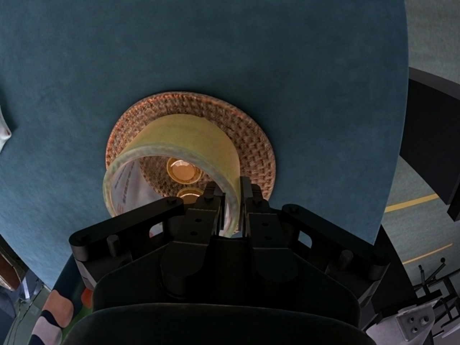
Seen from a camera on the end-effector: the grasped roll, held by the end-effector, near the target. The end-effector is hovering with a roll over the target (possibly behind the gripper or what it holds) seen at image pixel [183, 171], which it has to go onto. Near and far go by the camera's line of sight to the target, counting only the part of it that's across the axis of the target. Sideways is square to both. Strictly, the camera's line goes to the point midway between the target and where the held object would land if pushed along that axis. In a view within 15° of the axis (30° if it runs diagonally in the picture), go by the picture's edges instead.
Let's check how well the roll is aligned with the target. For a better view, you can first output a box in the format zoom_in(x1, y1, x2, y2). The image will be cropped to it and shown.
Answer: zoom_in(120, 90, 270, 240)
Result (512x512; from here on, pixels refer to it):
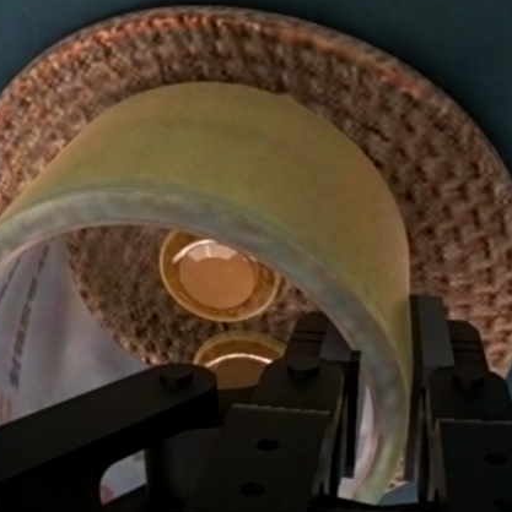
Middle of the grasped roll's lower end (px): [218, 264]
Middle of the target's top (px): [216, 277]
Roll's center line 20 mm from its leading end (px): [199, 312]
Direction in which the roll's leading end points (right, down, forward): [0.04, -0.53, 0.85]
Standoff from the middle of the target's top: 1.7 mm
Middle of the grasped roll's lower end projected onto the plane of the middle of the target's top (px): [219, 260]
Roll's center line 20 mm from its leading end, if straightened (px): [198, 312]
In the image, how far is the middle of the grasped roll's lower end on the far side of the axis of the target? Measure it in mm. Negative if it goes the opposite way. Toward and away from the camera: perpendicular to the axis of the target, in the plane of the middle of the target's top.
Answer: -4.9
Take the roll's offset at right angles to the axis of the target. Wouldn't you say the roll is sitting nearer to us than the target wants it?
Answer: Yes
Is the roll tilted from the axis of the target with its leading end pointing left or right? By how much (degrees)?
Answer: 0°
